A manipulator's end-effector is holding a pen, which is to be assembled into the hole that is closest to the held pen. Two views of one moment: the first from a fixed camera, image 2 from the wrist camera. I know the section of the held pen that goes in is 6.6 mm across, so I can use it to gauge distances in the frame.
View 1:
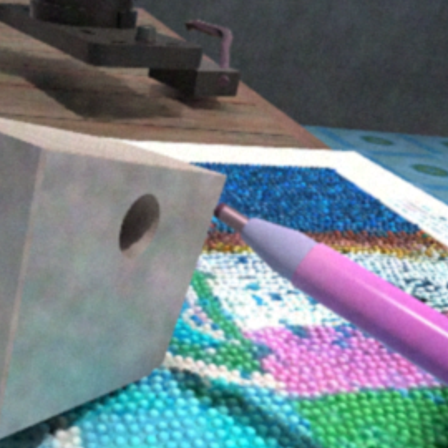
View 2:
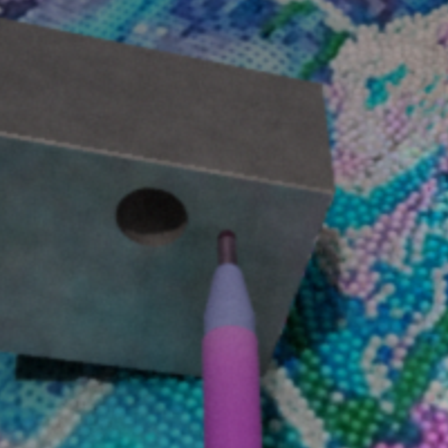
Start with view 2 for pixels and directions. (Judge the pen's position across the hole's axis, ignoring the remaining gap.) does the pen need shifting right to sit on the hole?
no

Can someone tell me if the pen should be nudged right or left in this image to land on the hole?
It should be nudged left.

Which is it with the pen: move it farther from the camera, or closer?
Move it farther from the camera, 3 mm.

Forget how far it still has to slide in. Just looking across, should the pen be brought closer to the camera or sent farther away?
farther away

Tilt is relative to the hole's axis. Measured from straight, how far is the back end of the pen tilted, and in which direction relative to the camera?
11°, away from the camera

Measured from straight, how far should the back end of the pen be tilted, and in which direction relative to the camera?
11°, toward the camera

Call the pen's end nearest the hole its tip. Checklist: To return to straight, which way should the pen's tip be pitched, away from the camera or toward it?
The tip should be pitched 11° away from the camera.
